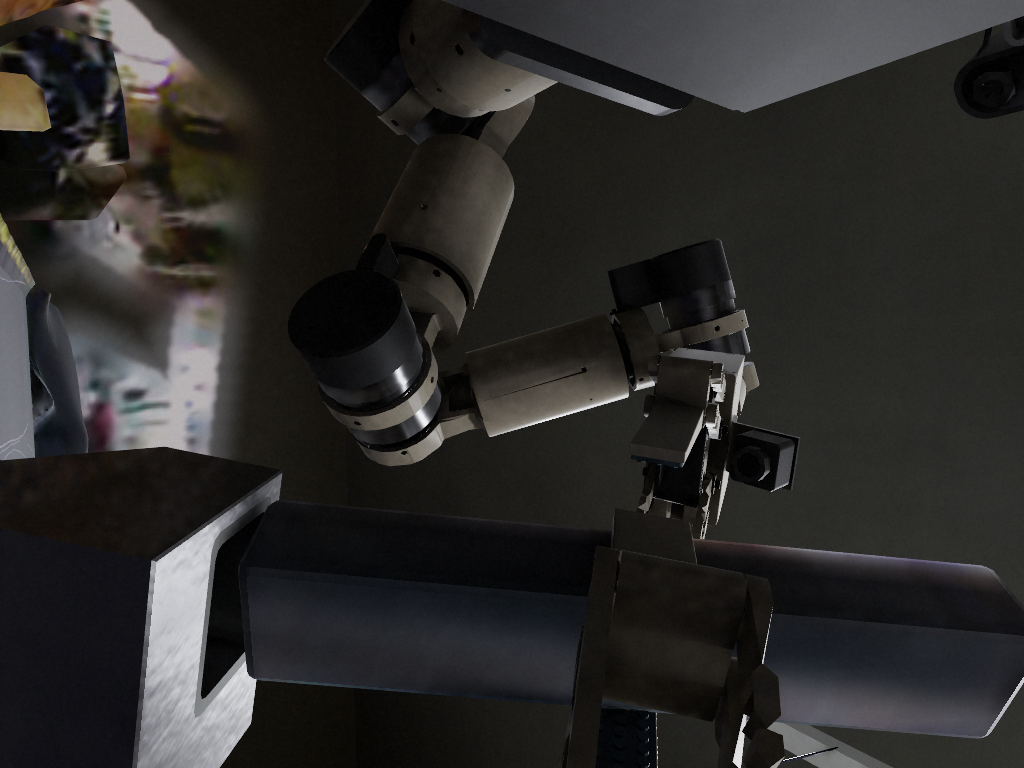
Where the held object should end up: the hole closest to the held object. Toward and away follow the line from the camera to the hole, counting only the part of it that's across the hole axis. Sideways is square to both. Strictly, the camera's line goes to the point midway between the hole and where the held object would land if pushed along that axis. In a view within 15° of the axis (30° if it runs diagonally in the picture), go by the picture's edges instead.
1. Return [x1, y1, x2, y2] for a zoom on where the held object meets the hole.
[70, 198, 640, 768]
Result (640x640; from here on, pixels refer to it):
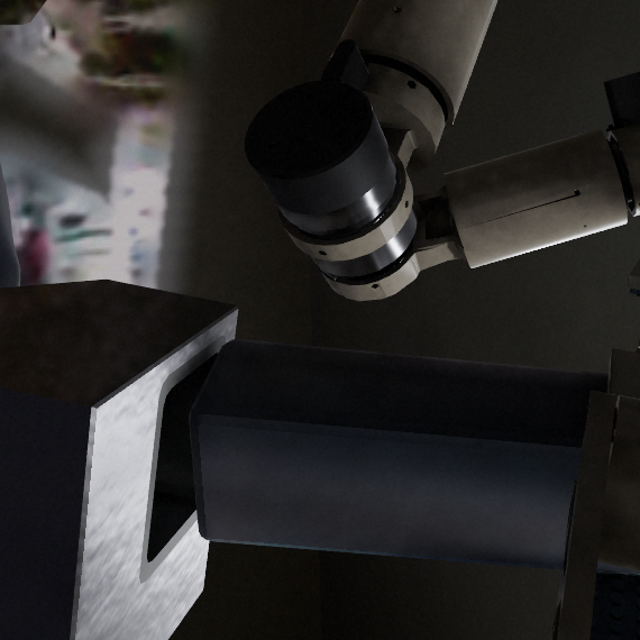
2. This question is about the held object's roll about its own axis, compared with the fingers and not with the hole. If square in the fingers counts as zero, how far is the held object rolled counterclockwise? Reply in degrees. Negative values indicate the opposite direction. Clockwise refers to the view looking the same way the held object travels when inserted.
8
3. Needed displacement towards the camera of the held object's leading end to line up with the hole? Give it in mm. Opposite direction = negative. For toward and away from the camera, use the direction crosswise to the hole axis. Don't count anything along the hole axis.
1.3
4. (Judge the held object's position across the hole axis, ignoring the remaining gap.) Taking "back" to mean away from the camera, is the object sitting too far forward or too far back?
too far back
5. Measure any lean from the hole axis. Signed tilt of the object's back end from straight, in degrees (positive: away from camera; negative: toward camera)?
+4°
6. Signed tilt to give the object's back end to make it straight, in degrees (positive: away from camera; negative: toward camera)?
-4°
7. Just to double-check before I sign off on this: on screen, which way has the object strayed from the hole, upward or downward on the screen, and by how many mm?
Upward, 4.4 mm
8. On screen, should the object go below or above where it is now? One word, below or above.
below
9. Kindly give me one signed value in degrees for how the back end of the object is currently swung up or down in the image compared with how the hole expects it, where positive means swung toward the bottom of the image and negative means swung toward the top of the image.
-7°
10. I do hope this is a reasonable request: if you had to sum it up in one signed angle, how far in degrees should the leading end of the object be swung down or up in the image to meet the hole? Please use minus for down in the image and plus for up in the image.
+7°
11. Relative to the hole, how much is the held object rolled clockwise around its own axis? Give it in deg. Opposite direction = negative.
-18
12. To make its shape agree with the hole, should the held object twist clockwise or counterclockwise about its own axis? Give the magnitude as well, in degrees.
clockwise, 18 deg
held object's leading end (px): (209, 437)
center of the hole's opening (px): (185, 452)
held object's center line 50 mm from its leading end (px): (418, 455)
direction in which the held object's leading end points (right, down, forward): [-0.99, -0.10, -0.05]
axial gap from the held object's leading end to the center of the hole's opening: 3.8 mm
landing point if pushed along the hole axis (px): (193, 434)
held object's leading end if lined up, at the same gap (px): (201, 455)
